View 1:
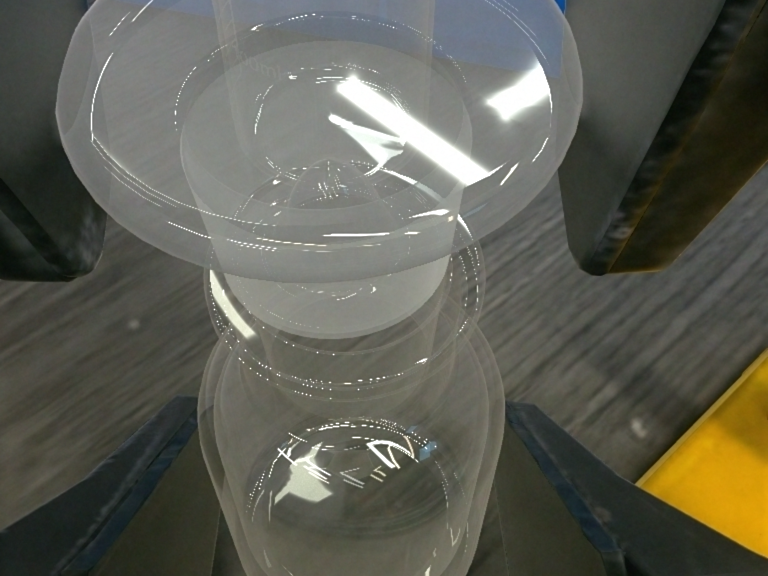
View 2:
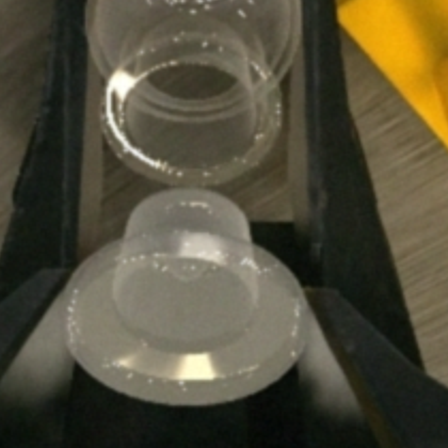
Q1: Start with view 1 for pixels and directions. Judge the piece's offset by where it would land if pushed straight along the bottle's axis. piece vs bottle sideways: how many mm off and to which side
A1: 1 mm, left
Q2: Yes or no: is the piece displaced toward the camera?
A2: Yes
